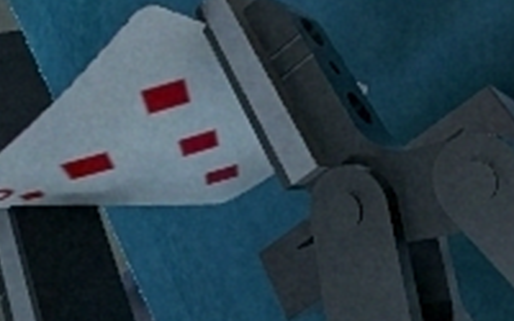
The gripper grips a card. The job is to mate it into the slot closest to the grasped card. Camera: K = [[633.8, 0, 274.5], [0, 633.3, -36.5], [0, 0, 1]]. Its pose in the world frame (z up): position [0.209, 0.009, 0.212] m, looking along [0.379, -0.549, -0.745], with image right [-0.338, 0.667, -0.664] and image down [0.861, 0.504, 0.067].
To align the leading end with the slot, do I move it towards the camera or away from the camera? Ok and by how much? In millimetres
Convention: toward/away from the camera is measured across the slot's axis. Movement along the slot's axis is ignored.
Towards, 22.5 mm
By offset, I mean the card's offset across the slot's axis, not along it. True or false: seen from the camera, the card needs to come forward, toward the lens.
True
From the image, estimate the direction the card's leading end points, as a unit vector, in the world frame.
[0.39, 0.06, -0.92]
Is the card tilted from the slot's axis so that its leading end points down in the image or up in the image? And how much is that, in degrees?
Up, 0.4°
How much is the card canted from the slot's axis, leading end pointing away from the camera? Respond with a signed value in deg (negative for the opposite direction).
-0.3
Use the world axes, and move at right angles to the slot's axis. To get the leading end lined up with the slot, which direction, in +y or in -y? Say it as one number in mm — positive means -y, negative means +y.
-23.3
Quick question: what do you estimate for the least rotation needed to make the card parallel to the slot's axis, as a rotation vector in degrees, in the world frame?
[0, -1, 0]
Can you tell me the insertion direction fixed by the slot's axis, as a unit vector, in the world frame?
[0.40, 0.06, -0.92]
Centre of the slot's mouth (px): [381, 195]
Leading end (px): [295, 152]
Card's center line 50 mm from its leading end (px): [177, 135]
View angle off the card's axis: 29.9°
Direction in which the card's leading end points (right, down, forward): [0.52, 0.31, 0.80]
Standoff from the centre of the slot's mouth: 6.9 mm
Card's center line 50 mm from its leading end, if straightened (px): [179, 133]
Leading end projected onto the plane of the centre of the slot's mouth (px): [307, 153]
